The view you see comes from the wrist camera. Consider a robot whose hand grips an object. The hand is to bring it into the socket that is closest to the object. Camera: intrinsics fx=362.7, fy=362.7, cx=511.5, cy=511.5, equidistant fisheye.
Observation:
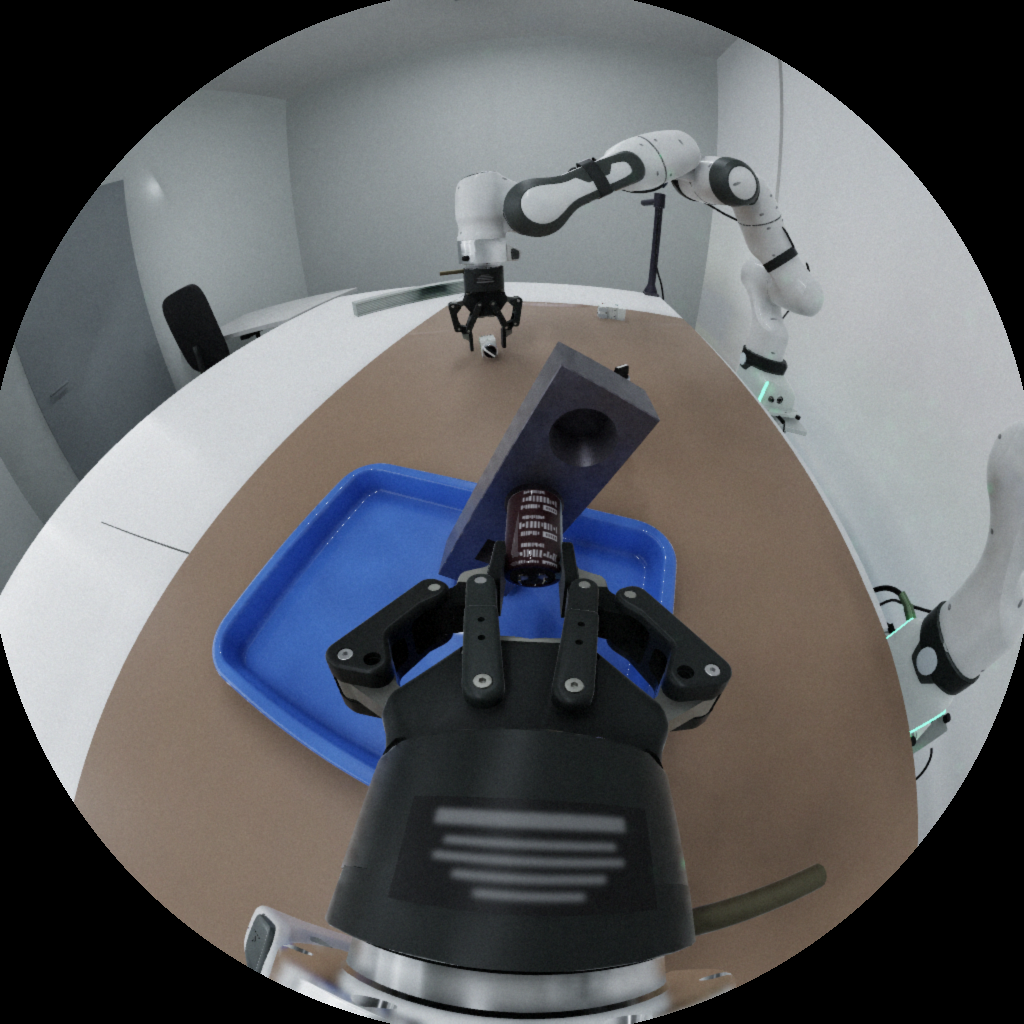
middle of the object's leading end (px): [534, 504]
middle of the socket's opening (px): [534, 506]
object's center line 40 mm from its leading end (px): [532, 570]
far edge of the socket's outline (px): [533, 526]
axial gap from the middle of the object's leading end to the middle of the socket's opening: 6 mm
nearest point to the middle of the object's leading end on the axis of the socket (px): [533, 513]
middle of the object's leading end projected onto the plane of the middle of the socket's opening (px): [535, 496]
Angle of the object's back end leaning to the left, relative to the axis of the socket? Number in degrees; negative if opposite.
-1
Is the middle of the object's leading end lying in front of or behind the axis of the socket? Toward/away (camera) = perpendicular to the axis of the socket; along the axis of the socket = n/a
in front
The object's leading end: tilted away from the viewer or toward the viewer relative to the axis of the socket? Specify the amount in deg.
toward, 12°
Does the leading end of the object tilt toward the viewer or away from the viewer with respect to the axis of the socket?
toward
